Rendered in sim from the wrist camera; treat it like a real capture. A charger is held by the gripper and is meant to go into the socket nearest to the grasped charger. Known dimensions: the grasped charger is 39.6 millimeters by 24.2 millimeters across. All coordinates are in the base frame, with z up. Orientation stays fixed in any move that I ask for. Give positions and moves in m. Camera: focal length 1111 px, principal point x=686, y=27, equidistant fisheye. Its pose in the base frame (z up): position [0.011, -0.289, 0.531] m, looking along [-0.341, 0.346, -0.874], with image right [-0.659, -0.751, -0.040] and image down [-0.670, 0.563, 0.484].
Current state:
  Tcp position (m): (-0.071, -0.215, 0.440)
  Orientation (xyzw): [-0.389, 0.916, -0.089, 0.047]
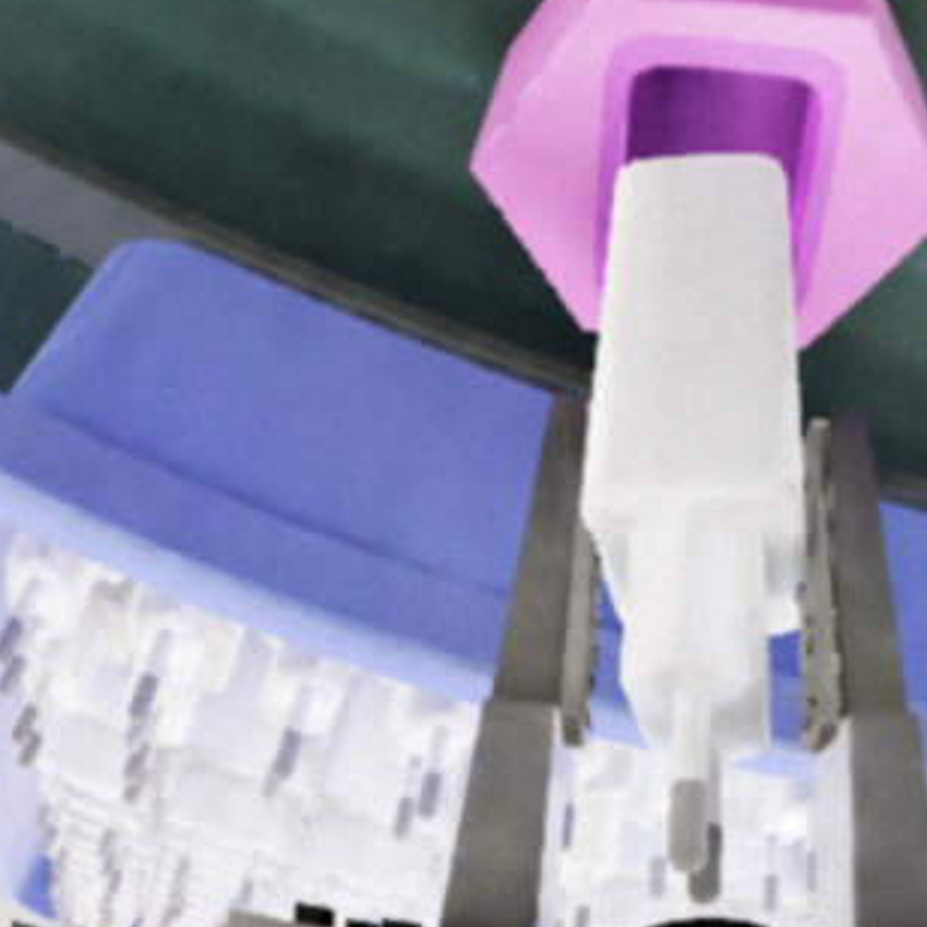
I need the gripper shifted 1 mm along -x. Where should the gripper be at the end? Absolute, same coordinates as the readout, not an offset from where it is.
(-0.072, -0.215, 0.440)
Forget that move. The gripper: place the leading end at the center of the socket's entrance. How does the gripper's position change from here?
(0.004, -0.004, -0.006)
